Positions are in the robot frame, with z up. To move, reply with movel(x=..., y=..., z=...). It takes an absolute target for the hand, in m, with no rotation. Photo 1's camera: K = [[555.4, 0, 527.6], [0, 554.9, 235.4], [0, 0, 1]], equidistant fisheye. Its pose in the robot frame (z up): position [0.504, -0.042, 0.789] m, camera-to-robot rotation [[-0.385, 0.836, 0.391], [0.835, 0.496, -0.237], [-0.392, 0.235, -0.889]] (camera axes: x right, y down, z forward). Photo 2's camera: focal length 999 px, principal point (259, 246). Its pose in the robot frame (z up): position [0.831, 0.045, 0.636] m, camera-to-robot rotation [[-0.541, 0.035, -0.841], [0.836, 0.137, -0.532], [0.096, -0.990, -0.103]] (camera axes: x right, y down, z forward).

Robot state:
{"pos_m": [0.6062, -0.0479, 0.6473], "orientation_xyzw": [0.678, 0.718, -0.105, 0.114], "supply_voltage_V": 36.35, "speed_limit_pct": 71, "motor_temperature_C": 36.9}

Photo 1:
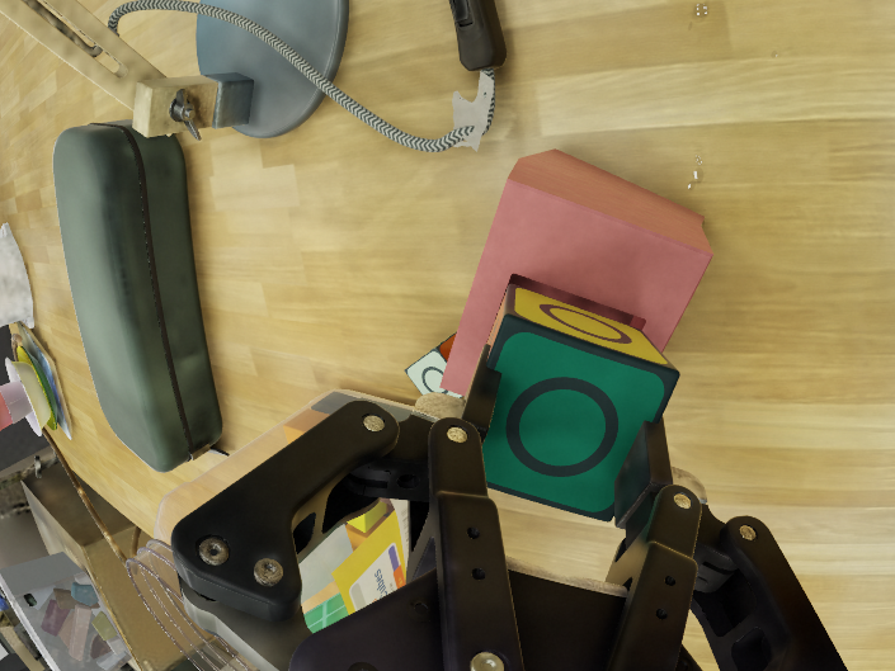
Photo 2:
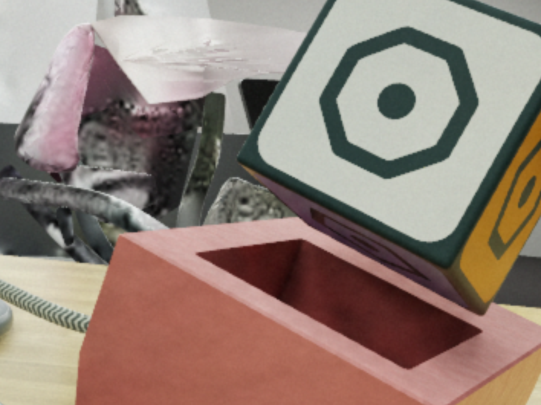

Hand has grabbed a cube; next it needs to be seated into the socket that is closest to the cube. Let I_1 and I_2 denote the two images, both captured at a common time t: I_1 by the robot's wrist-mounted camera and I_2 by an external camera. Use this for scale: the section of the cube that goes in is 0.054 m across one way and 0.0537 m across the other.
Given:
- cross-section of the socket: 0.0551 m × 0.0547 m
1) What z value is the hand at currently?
0.6473

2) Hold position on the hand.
movel(x=0.6062, y=-0.0479, z=0.6473)

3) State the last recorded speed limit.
71%
